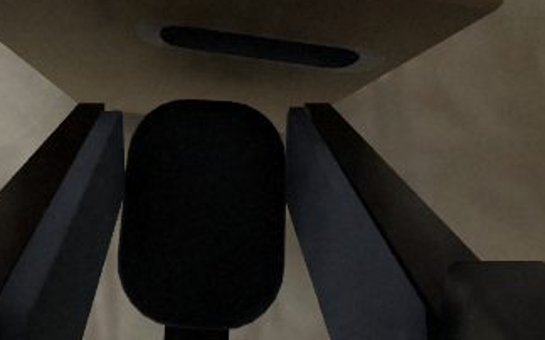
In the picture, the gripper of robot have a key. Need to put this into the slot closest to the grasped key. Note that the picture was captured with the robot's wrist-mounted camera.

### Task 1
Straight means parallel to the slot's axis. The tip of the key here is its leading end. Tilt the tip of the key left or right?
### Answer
Right
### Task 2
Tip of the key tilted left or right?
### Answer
Left
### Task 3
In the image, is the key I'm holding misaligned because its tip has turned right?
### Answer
No
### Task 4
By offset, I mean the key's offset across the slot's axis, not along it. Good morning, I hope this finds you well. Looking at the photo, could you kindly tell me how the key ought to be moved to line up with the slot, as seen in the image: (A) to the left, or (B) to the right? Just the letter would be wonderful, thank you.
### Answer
B
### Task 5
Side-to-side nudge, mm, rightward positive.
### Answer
6.4 mm
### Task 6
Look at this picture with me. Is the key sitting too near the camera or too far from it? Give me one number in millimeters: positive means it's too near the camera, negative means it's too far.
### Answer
-17.8 mm
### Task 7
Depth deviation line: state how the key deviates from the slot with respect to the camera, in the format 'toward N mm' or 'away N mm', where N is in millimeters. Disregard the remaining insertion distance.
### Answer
away 17.8 mm
